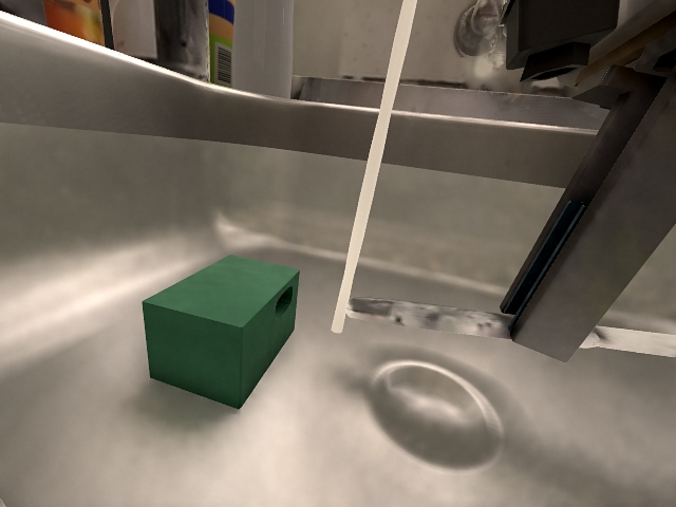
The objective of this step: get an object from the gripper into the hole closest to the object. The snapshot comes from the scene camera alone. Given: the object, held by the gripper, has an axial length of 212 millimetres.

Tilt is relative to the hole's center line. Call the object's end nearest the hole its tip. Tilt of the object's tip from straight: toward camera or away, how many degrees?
Away, 10°
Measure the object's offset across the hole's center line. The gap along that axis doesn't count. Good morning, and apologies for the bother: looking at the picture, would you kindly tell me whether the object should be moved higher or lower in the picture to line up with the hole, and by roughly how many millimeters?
Lower, by 5.5 mm
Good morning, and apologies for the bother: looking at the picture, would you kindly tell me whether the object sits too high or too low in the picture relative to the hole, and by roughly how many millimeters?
Too high, by 5.5 mm
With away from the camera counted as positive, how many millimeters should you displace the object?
-9.7 mm
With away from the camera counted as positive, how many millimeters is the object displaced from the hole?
9.7 mm
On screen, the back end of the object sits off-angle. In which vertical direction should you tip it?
Down
